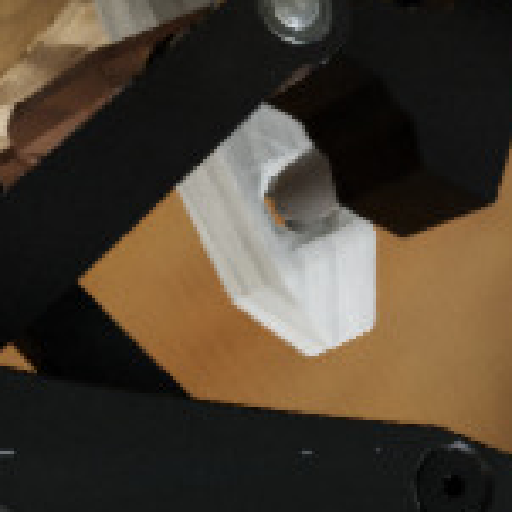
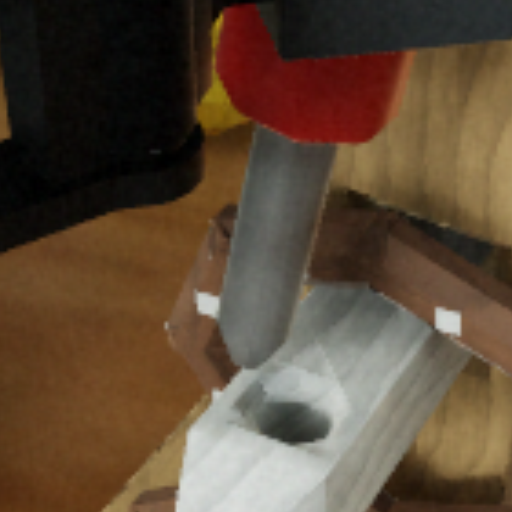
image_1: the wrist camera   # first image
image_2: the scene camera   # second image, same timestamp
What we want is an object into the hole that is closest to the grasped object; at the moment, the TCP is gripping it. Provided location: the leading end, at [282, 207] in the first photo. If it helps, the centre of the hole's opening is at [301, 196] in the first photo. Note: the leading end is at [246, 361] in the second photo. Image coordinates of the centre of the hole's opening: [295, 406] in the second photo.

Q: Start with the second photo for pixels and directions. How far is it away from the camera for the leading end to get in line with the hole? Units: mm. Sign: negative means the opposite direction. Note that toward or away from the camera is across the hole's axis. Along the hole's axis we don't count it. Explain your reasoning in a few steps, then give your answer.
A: The second photo: leading end at [246, 361], hole at [295, 406]
The first photo: leading end at [282, 207], hole at [301, 196]
Let g be the gap along the axis, d the offset away from the second photo's camera, and s the offset to the right in the second photo
s ≈ -4.4 mm
In the second photo it looks 3.6 mm out along the axis: 0.74 g + 0.67 d + 0.01 s = 3.6
In the first photo it looks 0.0 mm across the axis (down is positive): -0.94 d - 0.34 s = 0.0
Solving: g = 3.5 mm, d = 1.6 mm
Answer: -1.6
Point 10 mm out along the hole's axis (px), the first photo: [345, 170]
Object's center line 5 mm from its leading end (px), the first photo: [307, 189]
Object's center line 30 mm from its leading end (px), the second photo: [313, 63]
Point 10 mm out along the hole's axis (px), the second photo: [300, 318]
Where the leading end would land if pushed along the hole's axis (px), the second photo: [245, 392]
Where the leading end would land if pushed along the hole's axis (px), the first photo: [267, 215]
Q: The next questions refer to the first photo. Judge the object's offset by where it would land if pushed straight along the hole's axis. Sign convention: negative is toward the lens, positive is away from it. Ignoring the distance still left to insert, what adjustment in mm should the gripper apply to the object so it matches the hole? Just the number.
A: 4.7
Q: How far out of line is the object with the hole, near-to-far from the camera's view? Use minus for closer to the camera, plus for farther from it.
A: -4.7 mm
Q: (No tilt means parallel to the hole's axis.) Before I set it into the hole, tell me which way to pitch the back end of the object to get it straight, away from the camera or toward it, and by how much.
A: Toward the camera by 8°
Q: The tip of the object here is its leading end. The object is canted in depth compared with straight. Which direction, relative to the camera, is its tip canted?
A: Toward the camera
